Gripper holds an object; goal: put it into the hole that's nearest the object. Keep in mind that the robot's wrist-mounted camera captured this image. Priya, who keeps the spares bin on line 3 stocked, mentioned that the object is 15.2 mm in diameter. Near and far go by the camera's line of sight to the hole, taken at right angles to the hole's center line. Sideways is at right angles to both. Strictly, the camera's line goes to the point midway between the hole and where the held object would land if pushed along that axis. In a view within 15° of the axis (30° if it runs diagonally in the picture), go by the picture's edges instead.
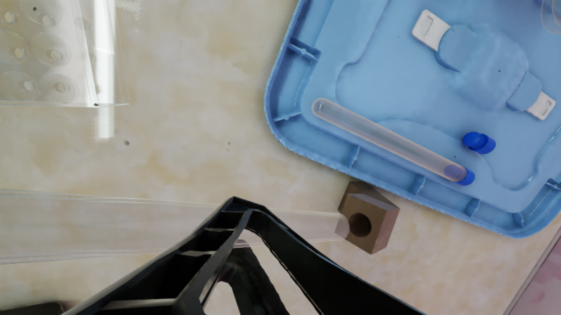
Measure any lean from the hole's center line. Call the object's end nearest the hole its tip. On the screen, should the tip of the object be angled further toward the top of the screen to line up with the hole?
Yes

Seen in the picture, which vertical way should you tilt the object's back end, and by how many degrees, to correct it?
Down, 6°

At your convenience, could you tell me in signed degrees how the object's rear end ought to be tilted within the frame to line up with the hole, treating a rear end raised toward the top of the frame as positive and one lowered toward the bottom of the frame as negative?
-6°

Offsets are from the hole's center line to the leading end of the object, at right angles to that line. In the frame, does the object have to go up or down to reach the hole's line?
It has to go down in the frame.

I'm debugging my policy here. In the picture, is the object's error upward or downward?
Upward
